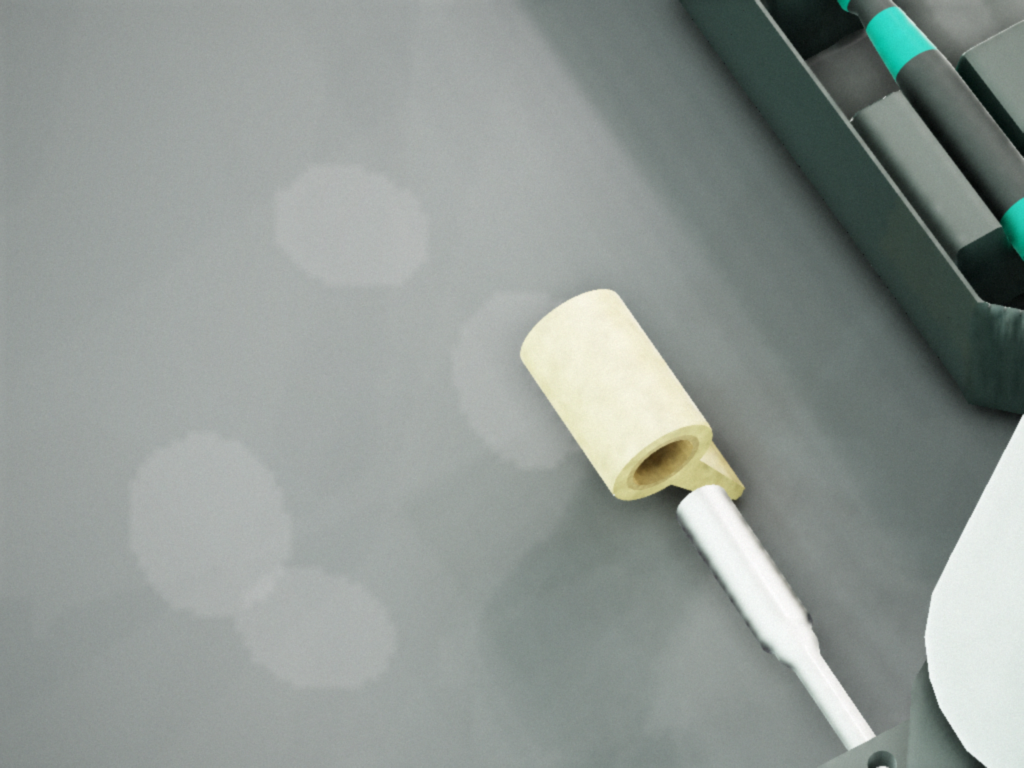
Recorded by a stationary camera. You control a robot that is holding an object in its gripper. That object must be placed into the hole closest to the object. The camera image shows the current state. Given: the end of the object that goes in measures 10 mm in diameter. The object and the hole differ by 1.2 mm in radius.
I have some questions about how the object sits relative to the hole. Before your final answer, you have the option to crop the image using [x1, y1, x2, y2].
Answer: [530, 360, 860, 690]
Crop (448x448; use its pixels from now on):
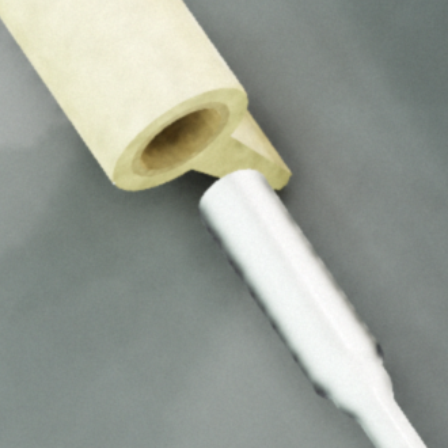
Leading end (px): (231,197)
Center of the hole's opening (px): (180,139)
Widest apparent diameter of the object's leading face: 77 px
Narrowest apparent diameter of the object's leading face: 44 px
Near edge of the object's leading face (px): (219,179)
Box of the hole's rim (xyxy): [140, 108, 221, 170]
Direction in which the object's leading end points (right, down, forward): [-0.43, -0.66, 0.62]

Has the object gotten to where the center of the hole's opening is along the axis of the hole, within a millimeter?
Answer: No
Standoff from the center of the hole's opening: 1.0 cm
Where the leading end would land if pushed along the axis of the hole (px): (192,140)

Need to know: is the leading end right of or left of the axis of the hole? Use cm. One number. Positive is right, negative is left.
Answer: 0.1

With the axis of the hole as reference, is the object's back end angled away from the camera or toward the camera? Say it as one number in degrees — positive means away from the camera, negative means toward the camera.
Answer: -13

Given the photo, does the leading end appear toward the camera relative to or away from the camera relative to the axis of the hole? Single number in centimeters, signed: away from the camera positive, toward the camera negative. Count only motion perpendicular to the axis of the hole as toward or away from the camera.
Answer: 0.2
